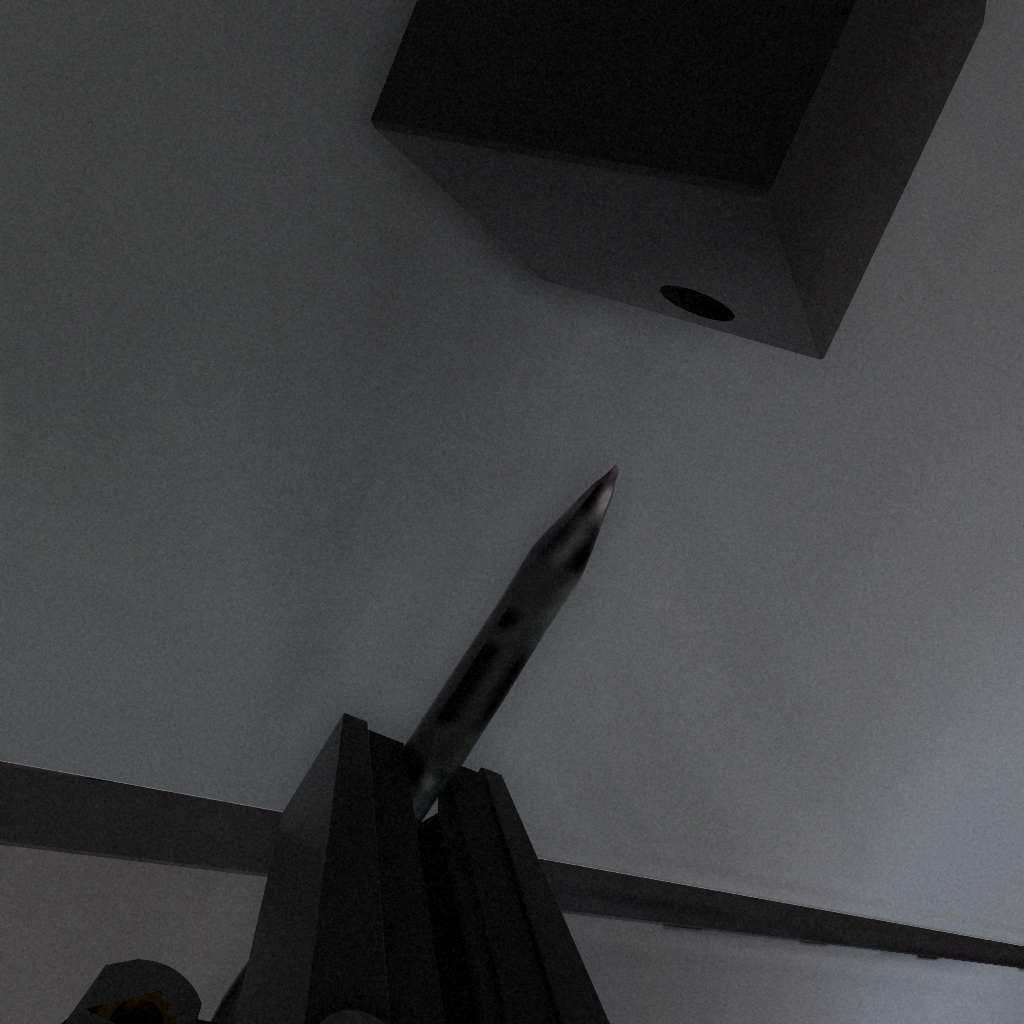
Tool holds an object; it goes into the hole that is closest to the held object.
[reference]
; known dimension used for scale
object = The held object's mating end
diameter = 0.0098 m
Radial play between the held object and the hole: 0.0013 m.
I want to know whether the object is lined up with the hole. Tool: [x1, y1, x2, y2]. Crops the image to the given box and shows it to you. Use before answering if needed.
[380, 160, 850, 630]
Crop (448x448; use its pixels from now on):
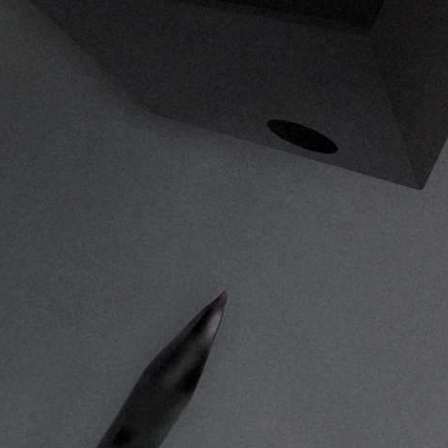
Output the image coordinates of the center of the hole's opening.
(301,137)
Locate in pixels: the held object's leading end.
(226,291)
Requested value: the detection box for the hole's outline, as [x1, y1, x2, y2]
[266, 119, 338, 153]
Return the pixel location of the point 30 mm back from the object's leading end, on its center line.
(135,434)
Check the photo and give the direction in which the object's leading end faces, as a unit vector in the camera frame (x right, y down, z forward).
[0.53, -0.84, -0.12]
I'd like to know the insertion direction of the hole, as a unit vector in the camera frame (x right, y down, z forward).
[0.40, -0.91, -0.10]
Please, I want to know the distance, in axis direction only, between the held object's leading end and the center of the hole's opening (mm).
28 mm
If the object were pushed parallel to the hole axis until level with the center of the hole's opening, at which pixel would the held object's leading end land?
(295,139)
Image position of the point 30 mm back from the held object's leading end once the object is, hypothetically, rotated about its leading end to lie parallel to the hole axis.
(157,446)
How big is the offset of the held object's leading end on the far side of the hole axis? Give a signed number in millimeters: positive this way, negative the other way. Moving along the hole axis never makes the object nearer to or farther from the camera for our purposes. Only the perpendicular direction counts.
3
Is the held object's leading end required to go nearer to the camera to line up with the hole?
yes
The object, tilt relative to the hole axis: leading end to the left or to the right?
right
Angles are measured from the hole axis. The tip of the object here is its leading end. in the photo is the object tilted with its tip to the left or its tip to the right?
right
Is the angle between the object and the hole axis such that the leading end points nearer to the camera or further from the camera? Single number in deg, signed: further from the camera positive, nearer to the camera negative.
0
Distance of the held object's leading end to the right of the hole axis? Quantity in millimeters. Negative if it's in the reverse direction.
-1
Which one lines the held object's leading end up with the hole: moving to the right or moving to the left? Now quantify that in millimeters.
right, 1 mm
